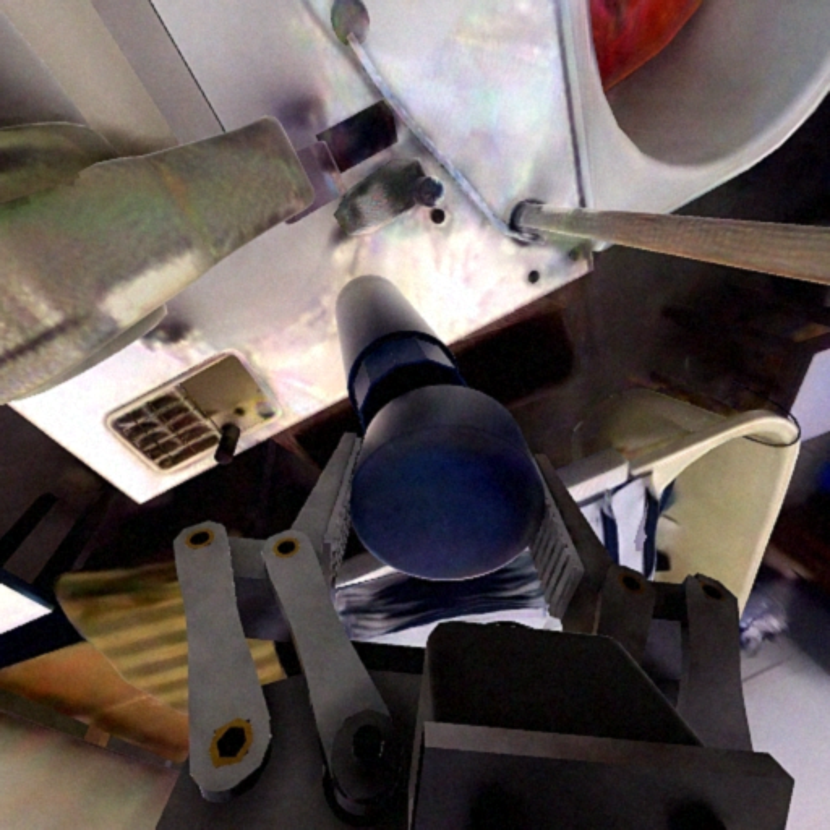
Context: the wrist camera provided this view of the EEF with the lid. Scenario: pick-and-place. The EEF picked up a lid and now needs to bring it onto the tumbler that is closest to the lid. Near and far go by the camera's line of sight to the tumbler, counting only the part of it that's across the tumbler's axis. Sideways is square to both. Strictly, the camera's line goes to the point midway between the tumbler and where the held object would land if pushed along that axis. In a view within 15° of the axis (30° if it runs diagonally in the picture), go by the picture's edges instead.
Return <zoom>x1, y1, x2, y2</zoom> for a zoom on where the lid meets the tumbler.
<zoom>260, 320, 580, 640</zoom>
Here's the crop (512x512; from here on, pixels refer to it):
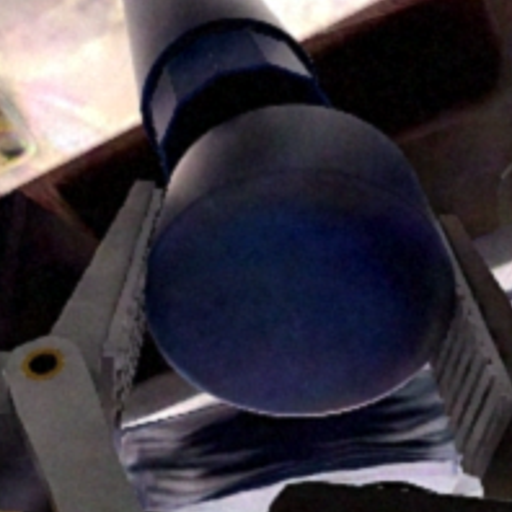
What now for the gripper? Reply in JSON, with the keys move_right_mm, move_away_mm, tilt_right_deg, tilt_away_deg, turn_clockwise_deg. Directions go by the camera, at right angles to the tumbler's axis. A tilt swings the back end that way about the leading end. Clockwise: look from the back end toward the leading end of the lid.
{"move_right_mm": -1.6, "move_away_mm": 3.1, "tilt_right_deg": 12, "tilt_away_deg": 9, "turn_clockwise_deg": 0}
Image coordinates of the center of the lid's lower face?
[292, 221]
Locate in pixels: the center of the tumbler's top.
[252, 149]
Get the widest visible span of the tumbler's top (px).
184 px
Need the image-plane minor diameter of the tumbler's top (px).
153 px
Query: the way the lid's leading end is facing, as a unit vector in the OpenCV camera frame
[0.03, -0.46, 0.89]
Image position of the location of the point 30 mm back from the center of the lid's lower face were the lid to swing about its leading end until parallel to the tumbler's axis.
[332, 305]
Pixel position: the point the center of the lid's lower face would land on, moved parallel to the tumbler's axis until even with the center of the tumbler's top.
[253, 139]
